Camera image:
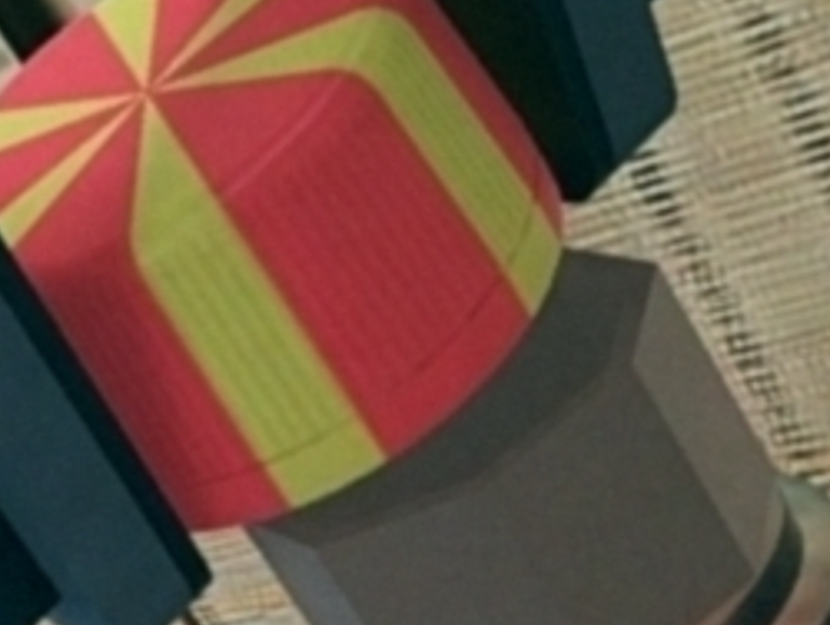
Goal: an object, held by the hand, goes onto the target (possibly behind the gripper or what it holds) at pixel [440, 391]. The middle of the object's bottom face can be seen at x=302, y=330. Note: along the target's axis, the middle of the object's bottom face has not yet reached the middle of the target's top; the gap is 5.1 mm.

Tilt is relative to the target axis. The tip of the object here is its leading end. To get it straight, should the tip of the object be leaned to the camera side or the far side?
Lean it 11° to the camera side.
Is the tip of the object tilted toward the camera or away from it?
away
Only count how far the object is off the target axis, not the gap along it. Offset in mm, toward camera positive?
-6.2 mm
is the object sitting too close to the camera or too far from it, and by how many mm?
too far from the camera, 6.2 mm
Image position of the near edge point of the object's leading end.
x=385, y=467
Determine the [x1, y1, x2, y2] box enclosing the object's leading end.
[64, 136, 564, 537]
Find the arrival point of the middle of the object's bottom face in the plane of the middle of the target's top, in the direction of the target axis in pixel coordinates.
x=347, y=399
